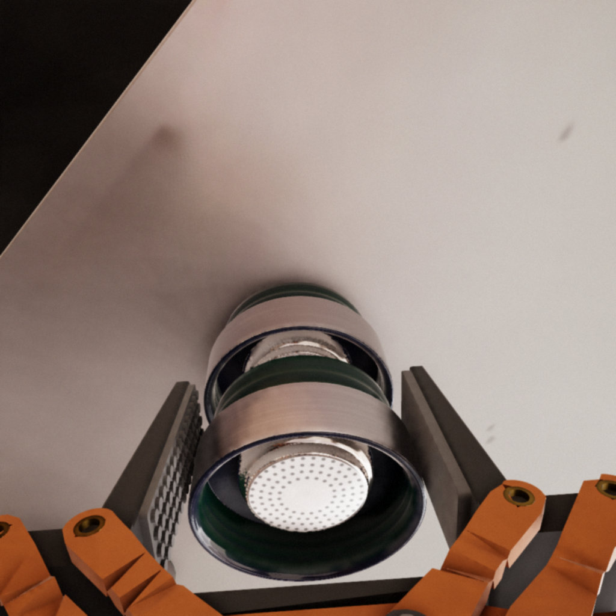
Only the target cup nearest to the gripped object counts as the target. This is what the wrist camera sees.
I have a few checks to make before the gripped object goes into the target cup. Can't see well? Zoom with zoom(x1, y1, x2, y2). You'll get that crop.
zoom(150, 290, 440, 580)
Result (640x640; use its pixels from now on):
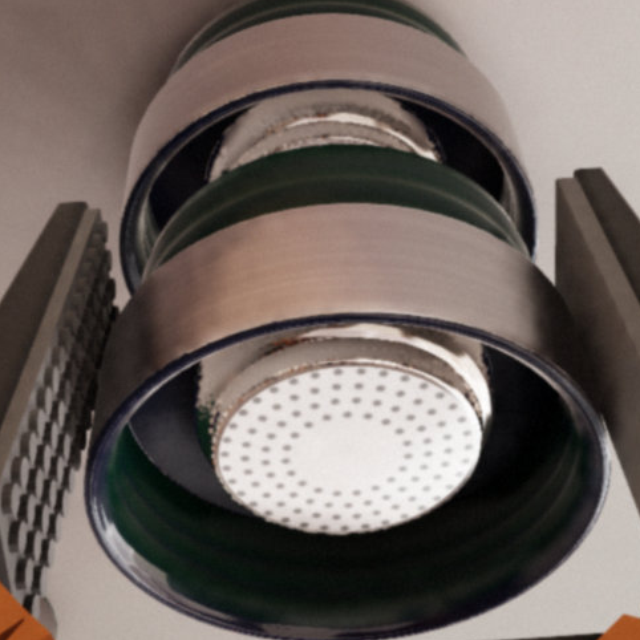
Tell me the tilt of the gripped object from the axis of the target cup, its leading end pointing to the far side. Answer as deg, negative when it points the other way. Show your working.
Leading end at (337, 291)
30 mm back along its center line: (347, 453)
If it were straight, that would be at (349, 451)
The difference has a component of 1.8 px to the far side
At about 4.84 px/mm, that's 1.8 / 4.84 = 0.4 mm
Its back end leans asin(0.4 / 30) = 1° that way, so its leading end points to the near side
Answer: -1
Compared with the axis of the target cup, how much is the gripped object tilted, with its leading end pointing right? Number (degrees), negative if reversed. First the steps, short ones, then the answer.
Leading end at (337, 291)
30 mm back along its center line: (347, 453)
If it were straight, that would be at (349, 451)
The difference has a component of 2.9 px left
At about 7.44 px/mm, that's 2.9 / 7.44 = 0.4 mm
Its back end leans asin(0.4 / 30) = 1° that way, so its leading end points right
Answer: 1
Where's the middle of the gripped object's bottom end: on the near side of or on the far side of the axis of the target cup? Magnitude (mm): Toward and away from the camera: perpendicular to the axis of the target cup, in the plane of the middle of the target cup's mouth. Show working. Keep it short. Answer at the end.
Leading end at (337, 291), target cup at (331, 253)
Gap along the axis ≈ 8.4 mm
Pushed straight in, it lands at (334, 254)
Its miss has a component of 1.1 px to the far side
Scale that way ≈ 4.59 px/mm
Offset = 1.1 / 4.59 = 0.2 mm
Answer: 0.2 mm to the far side
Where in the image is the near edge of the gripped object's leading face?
(326, 142)
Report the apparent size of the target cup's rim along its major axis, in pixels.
399
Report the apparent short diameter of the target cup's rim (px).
297
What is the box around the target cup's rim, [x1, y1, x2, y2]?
[129, 89, 527, 389]
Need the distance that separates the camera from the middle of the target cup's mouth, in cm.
19.2 cm
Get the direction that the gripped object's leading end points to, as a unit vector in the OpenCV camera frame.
[-0.05, -0.55, 0.83]
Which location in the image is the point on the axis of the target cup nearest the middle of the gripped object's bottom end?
(334, 290)
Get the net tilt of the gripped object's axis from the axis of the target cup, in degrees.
1
